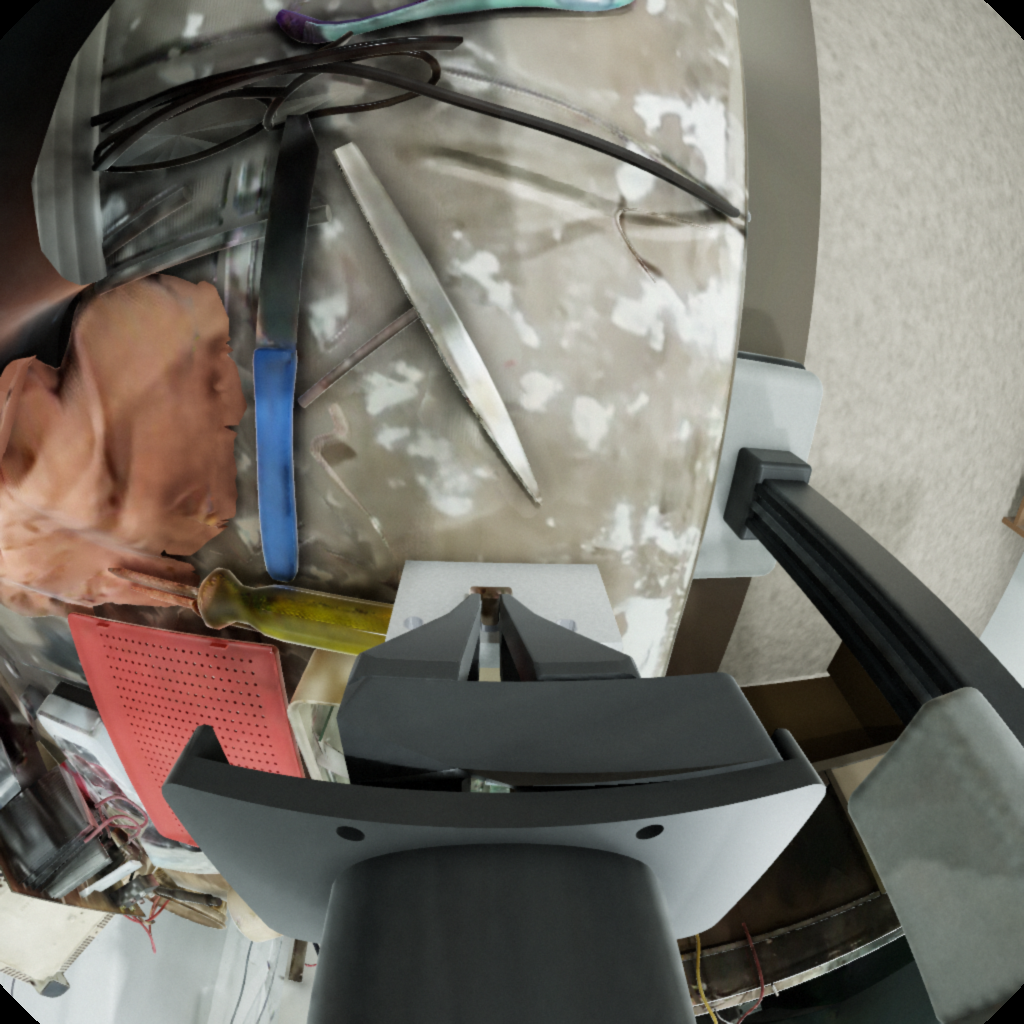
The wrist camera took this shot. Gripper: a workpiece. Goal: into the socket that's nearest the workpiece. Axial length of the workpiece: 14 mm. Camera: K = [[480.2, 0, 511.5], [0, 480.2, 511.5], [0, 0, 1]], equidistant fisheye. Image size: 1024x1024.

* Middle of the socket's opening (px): [490, 625]
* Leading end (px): [489, 620]
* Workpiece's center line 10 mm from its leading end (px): [490, 600]
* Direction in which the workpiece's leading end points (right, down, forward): [-0.06, 0.81, 0.58]
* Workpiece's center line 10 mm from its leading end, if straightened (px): [490, 597]

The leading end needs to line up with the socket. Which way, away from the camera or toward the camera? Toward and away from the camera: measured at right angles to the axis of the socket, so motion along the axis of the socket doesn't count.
Away

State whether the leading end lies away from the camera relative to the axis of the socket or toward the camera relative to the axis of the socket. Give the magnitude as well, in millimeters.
Toward, 5.0 mm

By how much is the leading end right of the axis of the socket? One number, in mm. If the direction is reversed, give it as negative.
-0.2

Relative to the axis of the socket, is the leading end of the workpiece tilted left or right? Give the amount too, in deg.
0°

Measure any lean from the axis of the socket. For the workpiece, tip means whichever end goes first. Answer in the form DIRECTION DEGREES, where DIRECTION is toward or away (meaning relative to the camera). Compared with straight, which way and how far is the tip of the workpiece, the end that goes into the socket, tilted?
away 8
